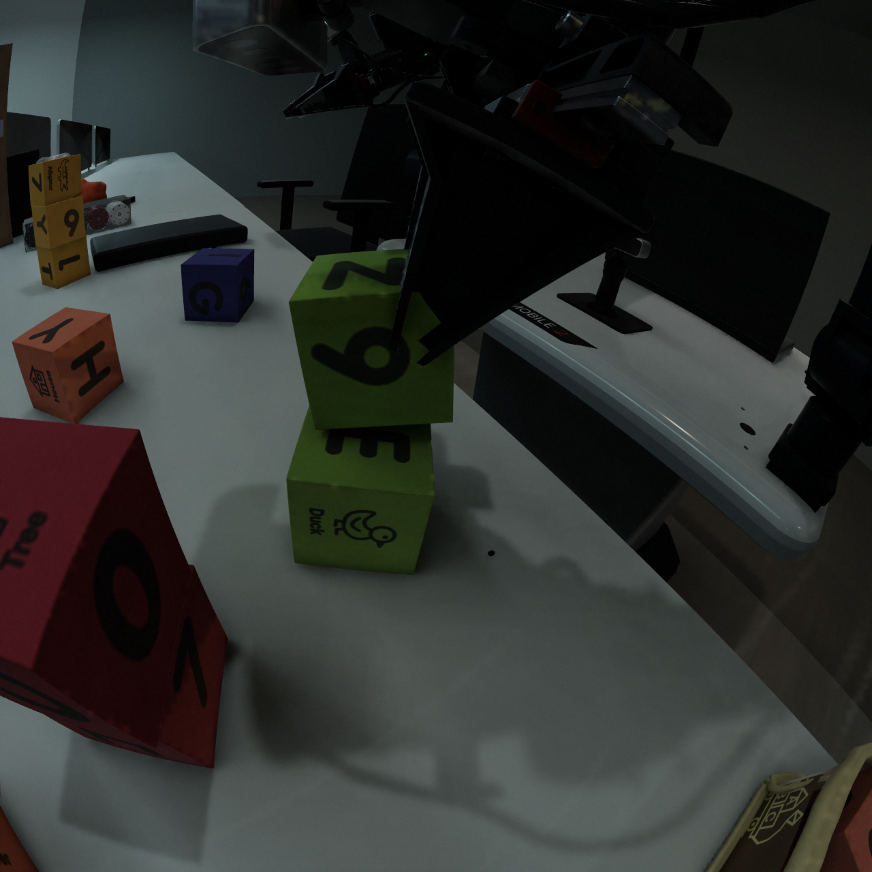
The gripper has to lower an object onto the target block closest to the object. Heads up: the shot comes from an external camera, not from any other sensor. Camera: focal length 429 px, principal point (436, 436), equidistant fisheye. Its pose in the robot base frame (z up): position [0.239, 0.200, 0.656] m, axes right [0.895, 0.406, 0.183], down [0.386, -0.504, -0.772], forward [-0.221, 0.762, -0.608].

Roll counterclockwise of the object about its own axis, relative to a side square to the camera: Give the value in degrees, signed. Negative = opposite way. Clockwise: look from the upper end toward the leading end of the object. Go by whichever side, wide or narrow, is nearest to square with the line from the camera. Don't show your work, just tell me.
-4
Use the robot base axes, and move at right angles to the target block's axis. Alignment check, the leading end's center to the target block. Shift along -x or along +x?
+x
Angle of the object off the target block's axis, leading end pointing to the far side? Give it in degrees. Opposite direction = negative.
1
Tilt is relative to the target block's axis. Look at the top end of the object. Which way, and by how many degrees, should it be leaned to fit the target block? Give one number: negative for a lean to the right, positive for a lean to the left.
-11°
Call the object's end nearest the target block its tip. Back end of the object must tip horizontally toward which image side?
Right
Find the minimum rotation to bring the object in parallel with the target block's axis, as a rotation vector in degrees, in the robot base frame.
[-6, 9, 0]
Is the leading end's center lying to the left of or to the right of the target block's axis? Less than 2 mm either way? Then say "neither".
Right
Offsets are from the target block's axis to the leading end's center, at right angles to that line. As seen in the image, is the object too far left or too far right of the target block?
Too far right
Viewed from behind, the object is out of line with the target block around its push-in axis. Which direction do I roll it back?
Clockwise
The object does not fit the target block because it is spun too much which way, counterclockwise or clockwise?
counterclockwise
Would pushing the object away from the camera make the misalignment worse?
Yes
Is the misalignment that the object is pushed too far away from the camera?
Yes
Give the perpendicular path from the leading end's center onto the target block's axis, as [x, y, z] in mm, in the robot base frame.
[5.9, -22.2, 0.0]
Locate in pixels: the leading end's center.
(384, 388)
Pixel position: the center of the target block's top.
(365, 439)
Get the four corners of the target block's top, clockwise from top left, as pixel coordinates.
(312, 393), (430, 408), (434, 495), (284, 478)
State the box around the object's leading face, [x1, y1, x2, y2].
[314, 354, 453, 430]
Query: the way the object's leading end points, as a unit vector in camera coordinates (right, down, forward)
[0.01, 0.77, 0.64]
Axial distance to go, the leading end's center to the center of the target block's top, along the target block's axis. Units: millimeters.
8.7 mm
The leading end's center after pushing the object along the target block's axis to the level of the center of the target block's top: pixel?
(382, 405)
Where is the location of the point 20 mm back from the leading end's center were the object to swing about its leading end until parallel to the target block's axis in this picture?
(391, 343)
